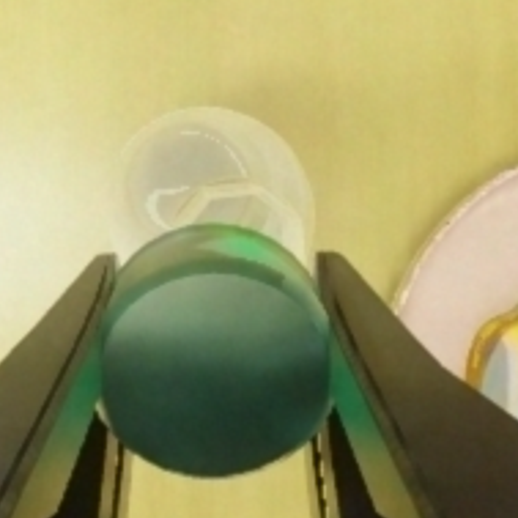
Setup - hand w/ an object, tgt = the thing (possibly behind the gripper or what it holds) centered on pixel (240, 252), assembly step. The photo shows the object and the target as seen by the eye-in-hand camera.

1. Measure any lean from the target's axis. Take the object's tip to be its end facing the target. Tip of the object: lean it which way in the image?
Left

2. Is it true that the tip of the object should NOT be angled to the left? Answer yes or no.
no

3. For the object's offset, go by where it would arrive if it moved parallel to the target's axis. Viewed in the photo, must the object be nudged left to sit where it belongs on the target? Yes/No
No

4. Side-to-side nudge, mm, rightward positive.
7 mm

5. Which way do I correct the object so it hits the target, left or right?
right

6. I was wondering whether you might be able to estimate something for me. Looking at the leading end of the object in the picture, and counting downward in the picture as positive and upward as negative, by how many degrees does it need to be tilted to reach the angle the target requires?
+4°

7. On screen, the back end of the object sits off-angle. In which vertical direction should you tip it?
Up

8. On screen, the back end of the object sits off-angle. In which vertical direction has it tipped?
Down

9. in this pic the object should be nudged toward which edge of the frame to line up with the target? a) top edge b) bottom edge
a

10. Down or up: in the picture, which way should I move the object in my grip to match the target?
up

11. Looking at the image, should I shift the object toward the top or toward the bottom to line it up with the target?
Shift it toward the top of the image.
